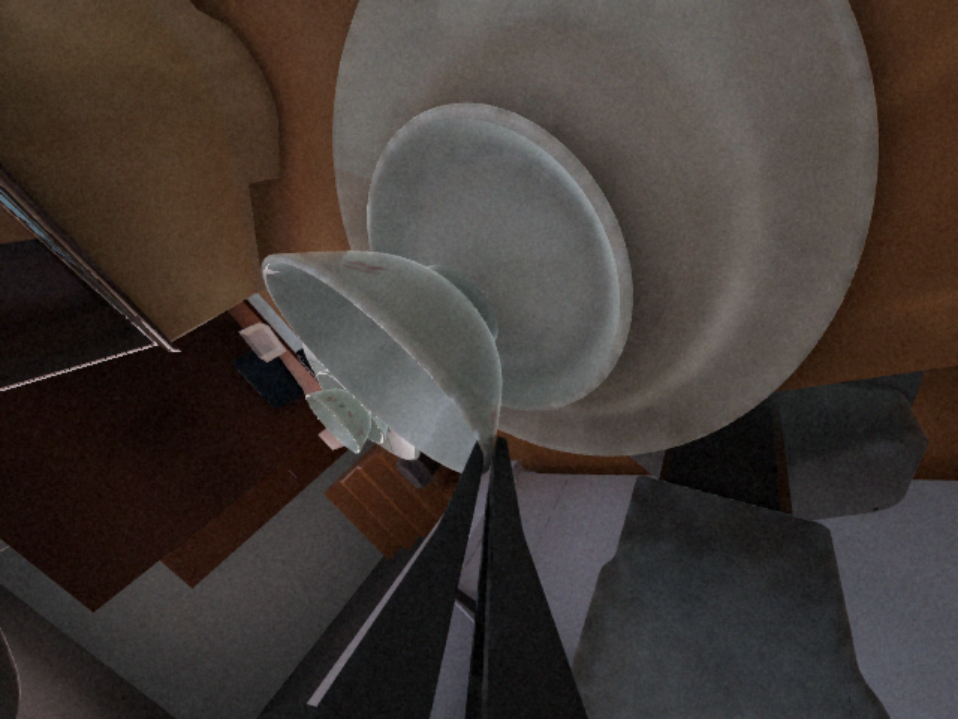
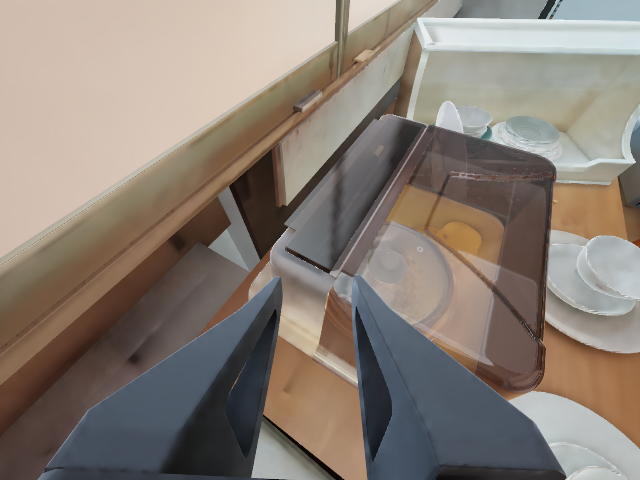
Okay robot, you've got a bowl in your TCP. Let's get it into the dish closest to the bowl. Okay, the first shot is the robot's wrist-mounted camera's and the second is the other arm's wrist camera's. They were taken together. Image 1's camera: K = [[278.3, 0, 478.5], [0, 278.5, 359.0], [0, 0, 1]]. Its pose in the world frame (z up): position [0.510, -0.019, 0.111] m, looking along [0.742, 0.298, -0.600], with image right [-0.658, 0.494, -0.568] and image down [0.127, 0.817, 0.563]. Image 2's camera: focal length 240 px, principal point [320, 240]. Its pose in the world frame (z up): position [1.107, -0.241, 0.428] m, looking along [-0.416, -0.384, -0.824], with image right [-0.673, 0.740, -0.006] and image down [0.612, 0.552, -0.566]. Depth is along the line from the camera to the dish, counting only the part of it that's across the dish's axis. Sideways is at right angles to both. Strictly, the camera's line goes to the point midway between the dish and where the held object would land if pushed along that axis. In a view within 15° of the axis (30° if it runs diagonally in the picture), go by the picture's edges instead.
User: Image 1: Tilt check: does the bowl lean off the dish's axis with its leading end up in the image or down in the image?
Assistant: Up
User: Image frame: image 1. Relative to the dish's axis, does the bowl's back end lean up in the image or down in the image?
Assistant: Down
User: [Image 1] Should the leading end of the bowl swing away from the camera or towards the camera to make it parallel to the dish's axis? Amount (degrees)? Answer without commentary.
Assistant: Away, 6°
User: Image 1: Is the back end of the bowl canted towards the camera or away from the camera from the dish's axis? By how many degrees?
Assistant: Away, 6°
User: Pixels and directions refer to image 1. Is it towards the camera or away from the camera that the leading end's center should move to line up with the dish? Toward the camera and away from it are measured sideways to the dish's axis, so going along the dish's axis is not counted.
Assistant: Towards
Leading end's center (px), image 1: [457, 309]
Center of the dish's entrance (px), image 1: [469, 301]
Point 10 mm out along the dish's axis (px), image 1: [457, 309]
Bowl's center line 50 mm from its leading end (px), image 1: [387, 373]
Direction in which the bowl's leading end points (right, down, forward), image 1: [0.58, -0.65, 0.50]
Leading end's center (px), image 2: [589, 276]
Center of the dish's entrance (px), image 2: [586, 275]
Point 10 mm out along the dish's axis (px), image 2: [591, 273]
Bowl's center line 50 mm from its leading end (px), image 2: [618, 267]
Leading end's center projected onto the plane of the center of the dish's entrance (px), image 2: [586, 277]
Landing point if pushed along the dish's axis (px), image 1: [462, 305]
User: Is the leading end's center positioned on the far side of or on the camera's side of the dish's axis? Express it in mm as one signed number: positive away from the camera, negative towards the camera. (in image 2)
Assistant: -5
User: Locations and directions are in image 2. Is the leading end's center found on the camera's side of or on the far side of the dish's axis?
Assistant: Camera's side
